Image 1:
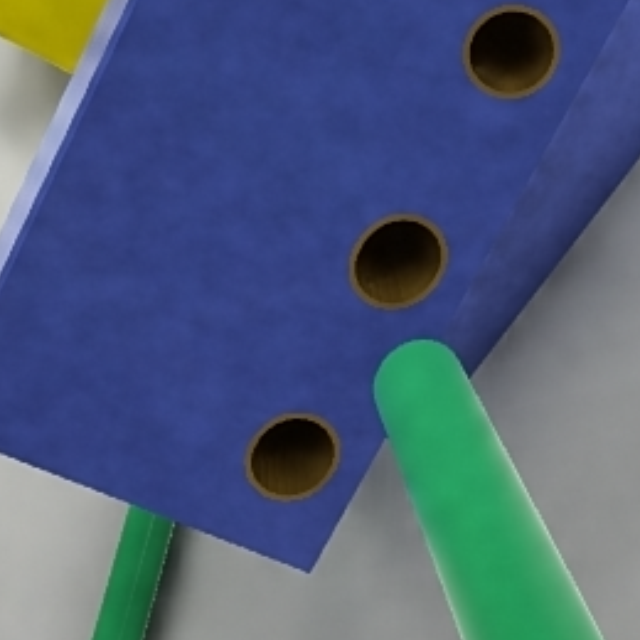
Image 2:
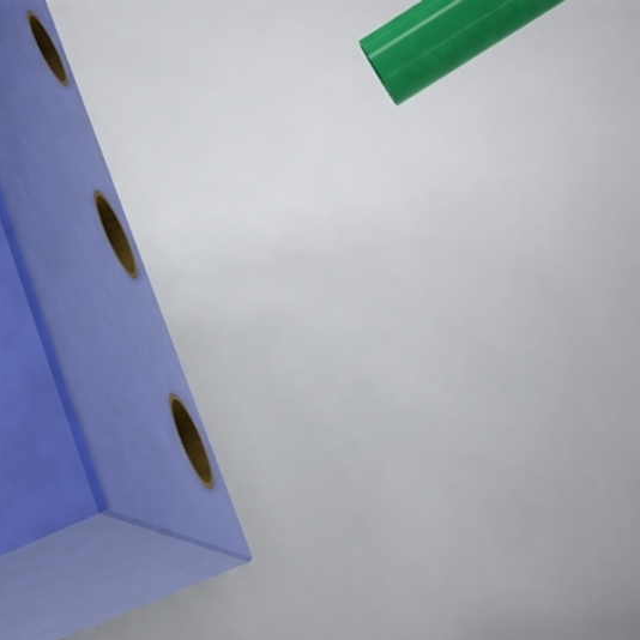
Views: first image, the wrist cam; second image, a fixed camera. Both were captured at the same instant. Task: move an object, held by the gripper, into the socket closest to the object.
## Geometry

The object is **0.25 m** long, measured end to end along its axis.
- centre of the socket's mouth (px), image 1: [398, 262]
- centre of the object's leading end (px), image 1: [418, 383]
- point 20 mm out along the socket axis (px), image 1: [417, 343]
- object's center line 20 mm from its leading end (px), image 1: [456, 479]
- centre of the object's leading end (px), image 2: [377, 73]
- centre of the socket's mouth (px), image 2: [115, 234]
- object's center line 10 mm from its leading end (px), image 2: [457, 24]
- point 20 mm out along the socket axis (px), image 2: [268, 161]
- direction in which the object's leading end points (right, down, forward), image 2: [-0.84, 0.50, 0.21]
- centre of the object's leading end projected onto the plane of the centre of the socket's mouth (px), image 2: [100, 208]
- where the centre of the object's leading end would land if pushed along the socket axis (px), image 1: [383, 233]
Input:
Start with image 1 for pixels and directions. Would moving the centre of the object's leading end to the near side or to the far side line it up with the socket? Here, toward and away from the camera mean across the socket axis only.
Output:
far side
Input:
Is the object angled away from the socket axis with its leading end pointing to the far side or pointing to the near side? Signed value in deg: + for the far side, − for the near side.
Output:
5.2
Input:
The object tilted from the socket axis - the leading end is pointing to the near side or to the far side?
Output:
far side
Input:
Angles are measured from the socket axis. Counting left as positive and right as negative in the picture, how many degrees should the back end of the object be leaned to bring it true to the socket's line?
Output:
3.8°
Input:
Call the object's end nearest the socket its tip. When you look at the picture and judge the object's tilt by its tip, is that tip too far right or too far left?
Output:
The tip is too far left.
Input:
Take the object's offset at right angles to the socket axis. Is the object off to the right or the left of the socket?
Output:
It's off to the left.
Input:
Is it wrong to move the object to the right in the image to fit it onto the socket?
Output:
No
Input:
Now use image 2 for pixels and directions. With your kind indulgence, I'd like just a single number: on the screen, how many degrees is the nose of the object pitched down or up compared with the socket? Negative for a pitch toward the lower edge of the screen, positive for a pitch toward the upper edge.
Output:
-5.9°
